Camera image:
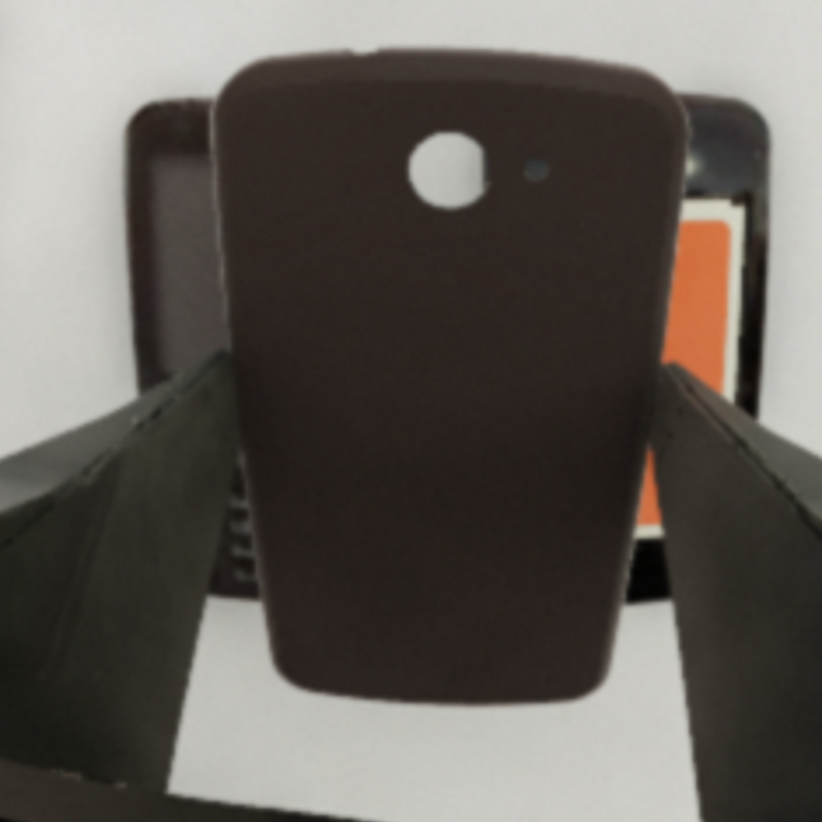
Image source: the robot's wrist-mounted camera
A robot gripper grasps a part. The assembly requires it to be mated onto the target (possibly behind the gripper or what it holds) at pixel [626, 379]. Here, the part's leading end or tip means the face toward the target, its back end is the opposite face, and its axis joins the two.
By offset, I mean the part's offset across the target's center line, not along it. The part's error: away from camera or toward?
Toward the camera.

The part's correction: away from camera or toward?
Away from the camera.

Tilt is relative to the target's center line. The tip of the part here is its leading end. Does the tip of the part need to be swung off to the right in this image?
No.

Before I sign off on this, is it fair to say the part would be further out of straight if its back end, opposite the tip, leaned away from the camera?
Yes

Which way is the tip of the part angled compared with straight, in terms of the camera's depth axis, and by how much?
Toward the camera, 12.2°

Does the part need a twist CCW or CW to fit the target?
It needs a 2.3° twist CCW.

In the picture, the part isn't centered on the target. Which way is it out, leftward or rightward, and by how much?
Leftward, 38 mm

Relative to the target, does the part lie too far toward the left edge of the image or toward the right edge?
It lies too far toward the left edge.

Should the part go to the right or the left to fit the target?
It should go to the right.
